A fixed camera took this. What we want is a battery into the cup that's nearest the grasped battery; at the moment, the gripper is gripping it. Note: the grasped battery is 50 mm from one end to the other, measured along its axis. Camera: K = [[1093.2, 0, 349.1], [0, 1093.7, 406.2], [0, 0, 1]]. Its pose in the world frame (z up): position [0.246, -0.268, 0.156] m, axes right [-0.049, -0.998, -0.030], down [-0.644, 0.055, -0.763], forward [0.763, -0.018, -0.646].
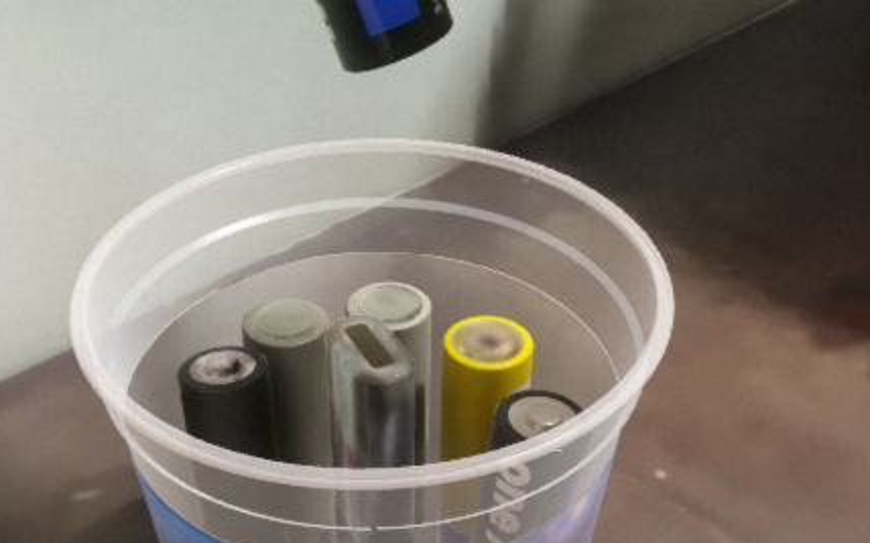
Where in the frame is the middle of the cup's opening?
(368, 274)

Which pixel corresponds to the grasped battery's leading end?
(399, 51)

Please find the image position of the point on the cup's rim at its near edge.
(367, 468)

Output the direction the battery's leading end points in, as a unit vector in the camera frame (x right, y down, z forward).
[0.38, 0.81, 0.45]

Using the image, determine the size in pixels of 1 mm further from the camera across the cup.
4.0

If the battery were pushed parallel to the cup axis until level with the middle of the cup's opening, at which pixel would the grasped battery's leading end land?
(399, 272)

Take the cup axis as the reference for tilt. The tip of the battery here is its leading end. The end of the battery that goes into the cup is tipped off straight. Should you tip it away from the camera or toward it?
away

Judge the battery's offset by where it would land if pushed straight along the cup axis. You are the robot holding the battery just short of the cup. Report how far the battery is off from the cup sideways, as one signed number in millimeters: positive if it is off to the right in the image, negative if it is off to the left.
+4 mm

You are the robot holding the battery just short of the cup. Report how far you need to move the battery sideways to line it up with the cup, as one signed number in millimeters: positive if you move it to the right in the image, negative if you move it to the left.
-4 mm

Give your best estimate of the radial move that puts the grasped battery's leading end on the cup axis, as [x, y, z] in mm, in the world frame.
[-0.2, 4.3, 0.0]

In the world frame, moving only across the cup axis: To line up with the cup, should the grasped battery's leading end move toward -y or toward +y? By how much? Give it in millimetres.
+y, 4 mm

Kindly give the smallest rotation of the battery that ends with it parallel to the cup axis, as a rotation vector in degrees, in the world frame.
[20, -11, 0]

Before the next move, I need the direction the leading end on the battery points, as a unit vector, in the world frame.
[-0.19, -0.34, -0.92]
